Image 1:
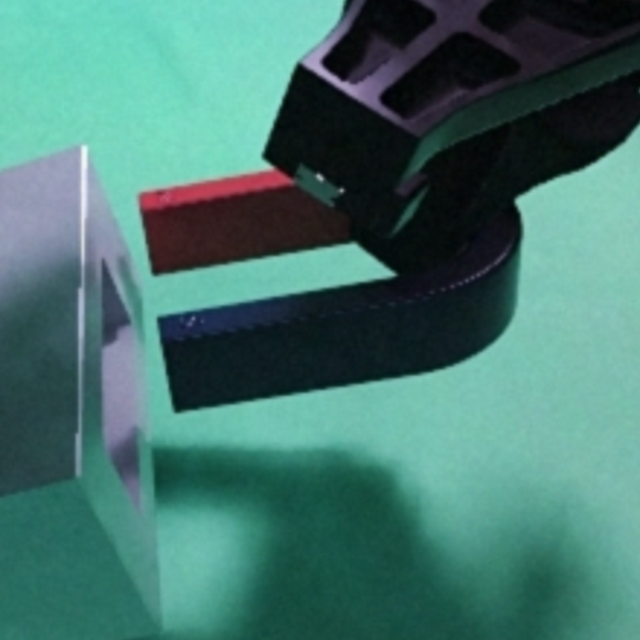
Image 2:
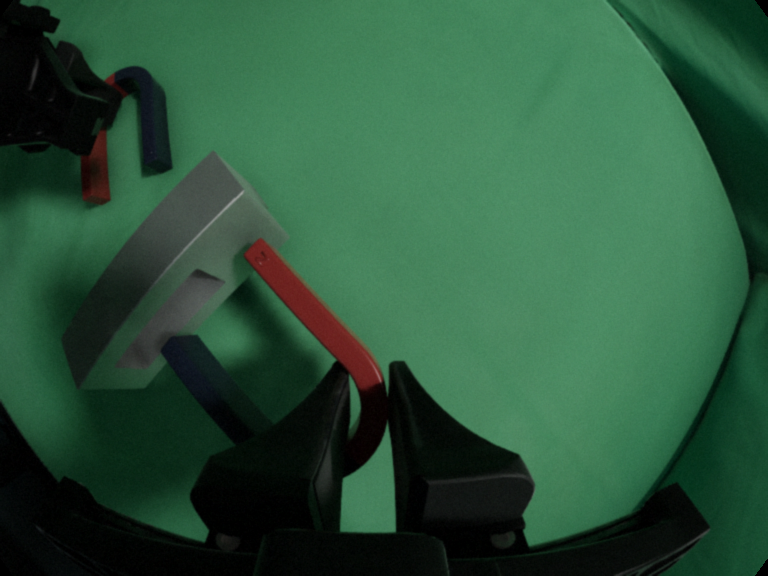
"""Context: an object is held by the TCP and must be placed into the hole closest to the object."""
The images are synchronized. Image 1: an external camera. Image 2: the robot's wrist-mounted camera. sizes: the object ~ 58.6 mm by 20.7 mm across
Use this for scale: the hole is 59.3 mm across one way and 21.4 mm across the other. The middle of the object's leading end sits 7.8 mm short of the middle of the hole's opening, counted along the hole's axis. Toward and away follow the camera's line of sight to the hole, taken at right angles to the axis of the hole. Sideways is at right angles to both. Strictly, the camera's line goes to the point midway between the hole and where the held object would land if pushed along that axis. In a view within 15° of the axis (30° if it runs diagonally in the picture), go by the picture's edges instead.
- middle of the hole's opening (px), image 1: [119, 375]
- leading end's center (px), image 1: [152, 295]
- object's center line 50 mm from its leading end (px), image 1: [374, 258]
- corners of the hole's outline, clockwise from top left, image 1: [101, 253], [132, 323], [141, 520], [103, 445]
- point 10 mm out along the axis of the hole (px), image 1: [166, 363]
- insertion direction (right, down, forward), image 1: [-0.94, 0.28, 0.19]
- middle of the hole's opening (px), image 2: [166, 325]
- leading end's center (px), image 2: [216, 297]
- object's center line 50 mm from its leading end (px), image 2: [304, 398]
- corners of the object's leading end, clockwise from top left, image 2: [259, 236], [276, 249], [185, 346], [157, 350]
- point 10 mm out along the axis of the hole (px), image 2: [176, 344]
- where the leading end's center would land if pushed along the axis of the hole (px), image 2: [206, 283]
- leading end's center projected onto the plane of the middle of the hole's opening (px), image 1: [119, 304]

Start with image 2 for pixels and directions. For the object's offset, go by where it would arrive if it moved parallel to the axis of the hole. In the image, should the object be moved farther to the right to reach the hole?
No

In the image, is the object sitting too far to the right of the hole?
Yes

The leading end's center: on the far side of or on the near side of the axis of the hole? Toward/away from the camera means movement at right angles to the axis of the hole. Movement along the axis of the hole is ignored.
near side

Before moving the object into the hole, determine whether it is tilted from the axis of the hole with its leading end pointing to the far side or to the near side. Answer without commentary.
near side

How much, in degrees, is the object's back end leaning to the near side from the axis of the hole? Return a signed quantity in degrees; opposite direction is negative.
-8

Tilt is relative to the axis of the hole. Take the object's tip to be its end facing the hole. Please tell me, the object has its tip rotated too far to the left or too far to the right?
Too far to the left.

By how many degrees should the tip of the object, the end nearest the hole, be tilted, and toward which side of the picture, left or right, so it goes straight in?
6° to the right
